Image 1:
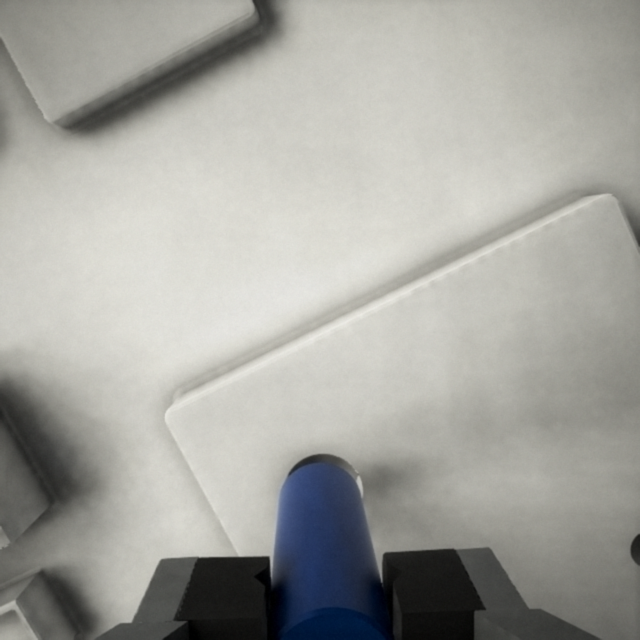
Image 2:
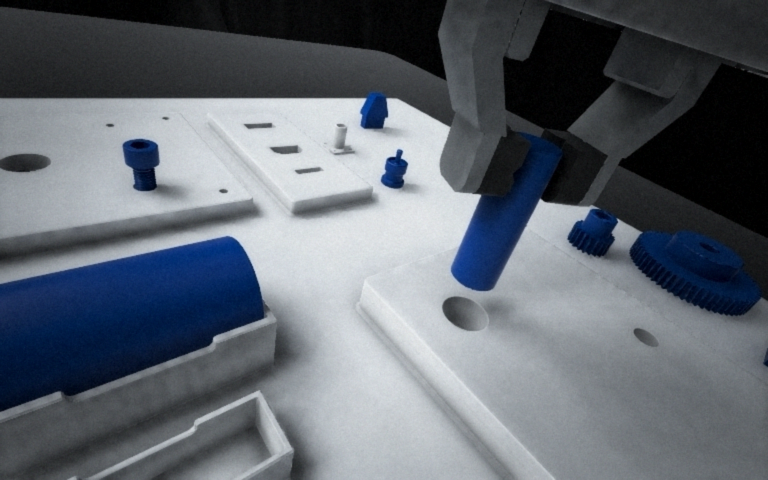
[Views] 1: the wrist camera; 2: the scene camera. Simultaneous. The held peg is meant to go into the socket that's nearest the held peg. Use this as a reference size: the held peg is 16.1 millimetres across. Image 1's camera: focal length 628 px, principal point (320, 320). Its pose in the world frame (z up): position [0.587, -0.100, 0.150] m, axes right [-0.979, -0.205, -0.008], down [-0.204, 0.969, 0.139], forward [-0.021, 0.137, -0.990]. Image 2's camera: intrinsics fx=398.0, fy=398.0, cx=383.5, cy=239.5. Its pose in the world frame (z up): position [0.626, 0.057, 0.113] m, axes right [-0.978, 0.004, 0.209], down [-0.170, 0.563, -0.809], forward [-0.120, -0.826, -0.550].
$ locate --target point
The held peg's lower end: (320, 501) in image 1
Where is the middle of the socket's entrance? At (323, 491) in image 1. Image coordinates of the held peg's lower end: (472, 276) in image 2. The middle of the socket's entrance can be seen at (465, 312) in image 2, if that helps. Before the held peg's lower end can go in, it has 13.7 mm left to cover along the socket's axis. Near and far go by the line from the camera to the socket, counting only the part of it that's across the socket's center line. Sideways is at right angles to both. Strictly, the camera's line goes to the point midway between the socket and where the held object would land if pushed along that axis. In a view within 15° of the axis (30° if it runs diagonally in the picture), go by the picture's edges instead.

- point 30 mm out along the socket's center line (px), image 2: (496, 245)
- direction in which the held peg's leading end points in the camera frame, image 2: [-0.24, 0.81, 0.53]
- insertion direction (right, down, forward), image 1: [0.01, -0.14, 0.99]
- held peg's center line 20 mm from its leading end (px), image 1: (323, 552)
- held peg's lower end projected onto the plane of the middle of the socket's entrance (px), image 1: (320, 474)

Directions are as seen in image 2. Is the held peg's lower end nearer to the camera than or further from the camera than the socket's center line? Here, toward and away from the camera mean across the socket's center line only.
further

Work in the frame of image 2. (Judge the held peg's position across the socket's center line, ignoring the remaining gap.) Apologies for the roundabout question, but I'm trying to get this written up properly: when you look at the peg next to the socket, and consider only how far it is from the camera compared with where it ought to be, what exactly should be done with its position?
Move it closer to the camera
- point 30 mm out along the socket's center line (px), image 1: (322, 564)
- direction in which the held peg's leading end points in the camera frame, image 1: [-0.03, -0.12, 0.99]

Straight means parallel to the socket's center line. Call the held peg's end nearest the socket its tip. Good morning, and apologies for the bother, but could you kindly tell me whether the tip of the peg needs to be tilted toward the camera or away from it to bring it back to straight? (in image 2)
Away

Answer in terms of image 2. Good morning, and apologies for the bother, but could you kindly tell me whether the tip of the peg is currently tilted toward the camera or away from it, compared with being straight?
Toward
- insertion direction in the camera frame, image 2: [-0.21, 0.81, 0.55]
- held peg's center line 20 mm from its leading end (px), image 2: (495, 228)
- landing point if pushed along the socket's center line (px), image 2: (460, 305)

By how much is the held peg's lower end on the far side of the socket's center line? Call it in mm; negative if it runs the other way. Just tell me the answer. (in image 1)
-3.8
